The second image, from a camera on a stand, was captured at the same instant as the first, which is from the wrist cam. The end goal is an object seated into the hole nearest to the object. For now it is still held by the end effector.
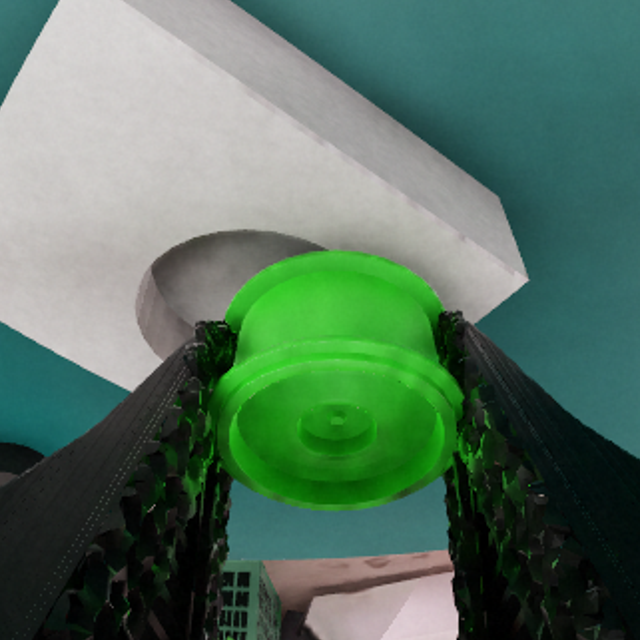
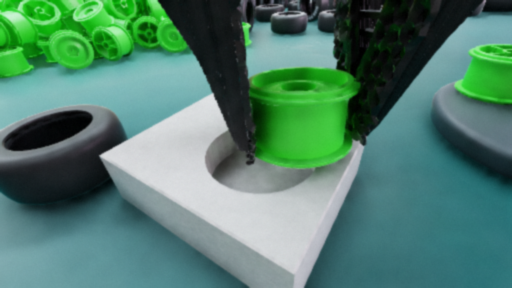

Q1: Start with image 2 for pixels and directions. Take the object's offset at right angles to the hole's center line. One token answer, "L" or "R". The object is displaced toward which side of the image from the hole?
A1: R
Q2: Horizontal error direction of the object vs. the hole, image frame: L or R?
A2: R
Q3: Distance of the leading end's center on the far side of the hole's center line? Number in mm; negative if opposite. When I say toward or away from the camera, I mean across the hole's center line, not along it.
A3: 2.0
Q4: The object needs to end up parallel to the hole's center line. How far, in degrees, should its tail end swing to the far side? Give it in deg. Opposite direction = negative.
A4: -7
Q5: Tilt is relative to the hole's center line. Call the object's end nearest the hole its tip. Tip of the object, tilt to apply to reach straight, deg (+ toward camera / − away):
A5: -7°
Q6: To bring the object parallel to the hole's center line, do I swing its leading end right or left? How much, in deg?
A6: left, 2°
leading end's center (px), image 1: [335, 337]
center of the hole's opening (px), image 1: [255, 325]
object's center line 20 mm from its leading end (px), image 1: [336, 435]
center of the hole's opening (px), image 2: [261, 151]
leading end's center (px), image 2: [297, 142]
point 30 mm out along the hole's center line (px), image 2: [257, 63]
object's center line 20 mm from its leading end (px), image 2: [298, 83]
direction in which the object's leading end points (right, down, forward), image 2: [0.07, 0.87, 0.48]
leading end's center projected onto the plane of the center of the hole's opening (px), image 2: [296, 148]
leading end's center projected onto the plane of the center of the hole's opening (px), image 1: [335, 326]
